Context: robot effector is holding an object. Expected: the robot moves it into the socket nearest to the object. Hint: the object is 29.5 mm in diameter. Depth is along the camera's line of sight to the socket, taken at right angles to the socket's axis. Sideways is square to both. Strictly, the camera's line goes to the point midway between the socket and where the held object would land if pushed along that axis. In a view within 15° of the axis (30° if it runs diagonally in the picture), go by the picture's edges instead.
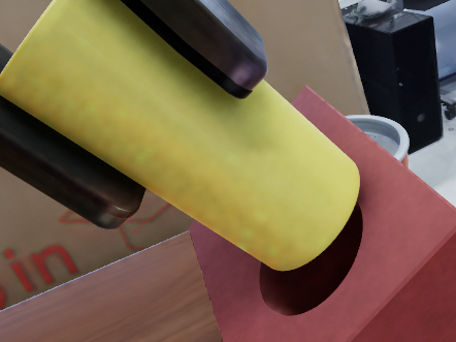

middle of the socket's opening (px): (307, 249)
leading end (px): (308, 212)
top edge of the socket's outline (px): (345, 190)
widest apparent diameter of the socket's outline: 140 px
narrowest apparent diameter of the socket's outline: 85 px
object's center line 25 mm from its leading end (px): (220, 144)
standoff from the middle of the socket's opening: 0.4 cm
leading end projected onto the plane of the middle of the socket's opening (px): (320, 220)
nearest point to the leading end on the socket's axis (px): (295, 241)

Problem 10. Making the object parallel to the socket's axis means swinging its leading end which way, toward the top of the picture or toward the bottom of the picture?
up

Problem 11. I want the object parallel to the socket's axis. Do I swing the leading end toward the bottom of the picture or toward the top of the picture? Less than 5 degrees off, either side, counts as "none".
none

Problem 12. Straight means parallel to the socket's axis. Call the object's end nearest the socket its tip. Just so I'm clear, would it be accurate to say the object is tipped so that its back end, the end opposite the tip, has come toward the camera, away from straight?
No

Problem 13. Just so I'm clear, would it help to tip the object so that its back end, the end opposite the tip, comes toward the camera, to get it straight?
Yes
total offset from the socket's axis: 0.7 cm
